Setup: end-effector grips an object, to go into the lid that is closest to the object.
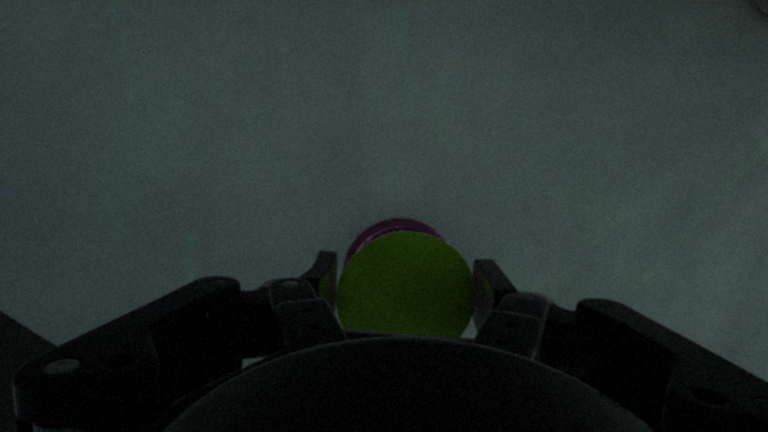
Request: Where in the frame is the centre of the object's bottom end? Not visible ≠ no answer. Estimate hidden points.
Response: (400, 270)
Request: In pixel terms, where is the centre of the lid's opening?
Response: (398, 271)
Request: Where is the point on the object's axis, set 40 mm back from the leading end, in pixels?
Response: (400, 296)
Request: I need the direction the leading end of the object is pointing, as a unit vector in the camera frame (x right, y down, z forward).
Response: [0.04, -0.10, 0.99]
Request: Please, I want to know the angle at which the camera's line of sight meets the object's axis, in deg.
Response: 13°
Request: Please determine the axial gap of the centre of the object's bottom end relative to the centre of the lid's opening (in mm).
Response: 8 mm
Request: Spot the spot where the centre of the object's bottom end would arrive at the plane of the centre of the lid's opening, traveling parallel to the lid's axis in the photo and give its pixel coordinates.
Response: (400, 266)
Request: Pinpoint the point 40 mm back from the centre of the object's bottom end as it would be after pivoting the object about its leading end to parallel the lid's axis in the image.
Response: (402, 303)
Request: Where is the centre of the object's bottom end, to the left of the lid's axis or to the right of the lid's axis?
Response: right
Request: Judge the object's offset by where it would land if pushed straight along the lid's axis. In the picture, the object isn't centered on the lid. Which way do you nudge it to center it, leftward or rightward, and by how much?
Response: Leftward, 1 mm
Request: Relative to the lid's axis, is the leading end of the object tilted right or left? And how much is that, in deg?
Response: right, 1°
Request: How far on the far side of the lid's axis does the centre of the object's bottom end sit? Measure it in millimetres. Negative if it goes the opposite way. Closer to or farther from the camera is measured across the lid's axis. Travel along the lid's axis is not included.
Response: -3
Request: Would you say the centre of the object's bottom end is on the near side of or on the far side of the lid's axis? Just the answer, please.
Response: near side
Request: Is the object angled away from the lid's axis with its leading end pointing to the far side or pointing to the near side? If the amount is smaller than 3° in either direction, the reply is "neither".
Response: far side
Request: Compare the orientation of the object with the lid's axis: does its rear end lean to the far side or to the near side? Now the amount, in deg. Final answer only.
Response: near side, 4°
